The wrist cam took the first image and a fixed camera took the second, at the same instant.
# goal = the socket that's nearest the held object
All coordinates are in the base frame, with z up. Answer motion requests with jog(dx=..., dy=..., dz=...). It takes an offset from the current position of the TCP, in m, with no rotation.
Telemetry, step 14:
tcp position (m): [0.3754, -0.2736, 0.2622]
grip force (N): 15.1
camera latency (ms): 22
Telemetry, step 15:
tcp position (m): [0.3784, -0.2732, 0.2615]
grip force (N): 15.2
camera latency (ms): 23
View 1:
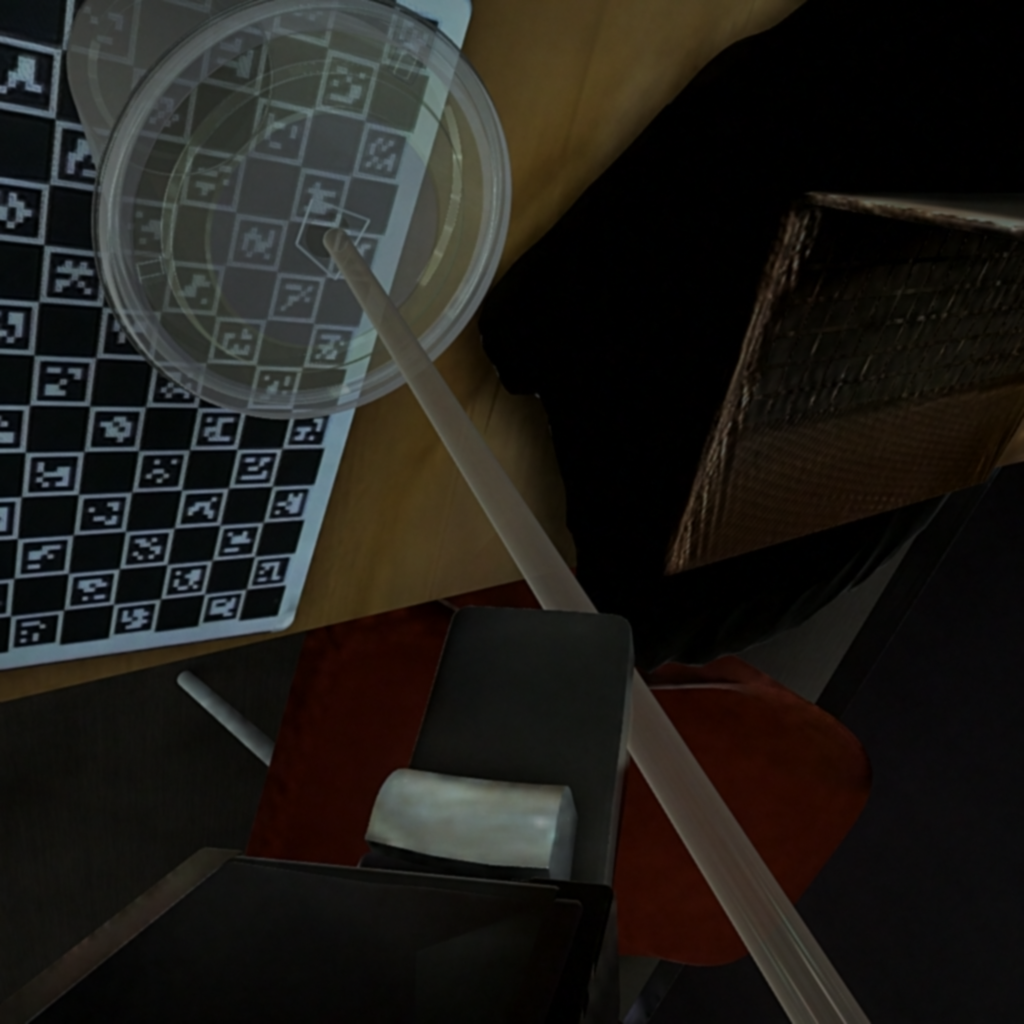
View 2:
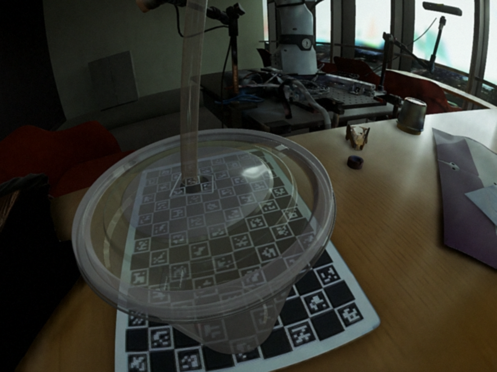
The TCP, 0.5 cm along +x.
jog(dx=0.0050, dy=0.0000, dz=0.0000)

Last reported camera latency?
23 ms

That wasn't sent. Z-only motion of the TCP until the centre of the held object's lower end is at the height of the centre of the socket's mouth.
jog(dx=0.0000, dy=0.0000, dz=-0.0007)
